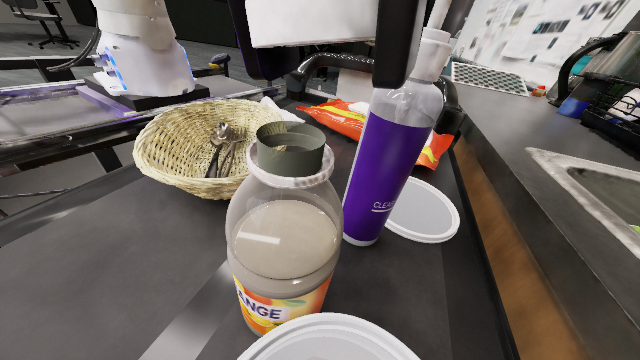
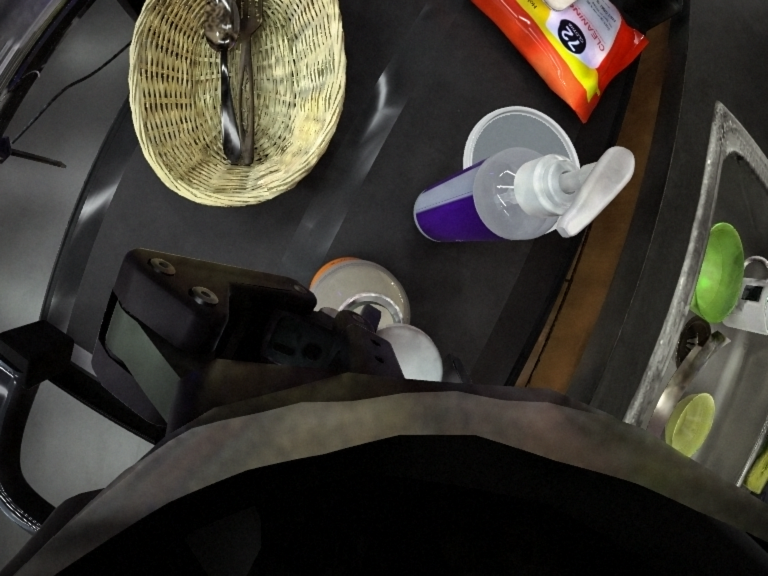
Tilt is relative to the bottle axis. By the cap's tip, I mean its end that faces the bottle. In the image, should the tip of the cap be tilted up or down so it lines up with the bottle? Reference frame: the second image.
up

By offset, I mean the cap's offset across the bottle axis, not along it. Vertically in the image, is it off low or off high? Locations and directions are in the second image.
Low

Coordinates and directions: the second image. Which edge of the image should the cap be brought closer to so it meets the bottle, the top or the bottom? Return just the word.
top

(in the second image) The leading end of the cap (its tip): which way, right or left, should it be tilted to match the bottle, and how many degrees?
Left, 10.6°

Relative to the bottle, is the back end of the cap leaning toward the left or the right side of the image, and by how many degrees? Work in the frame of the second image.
Toward the left side, 10.6 degrees

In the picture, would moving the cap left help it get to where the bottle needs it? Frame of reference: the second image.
Yes
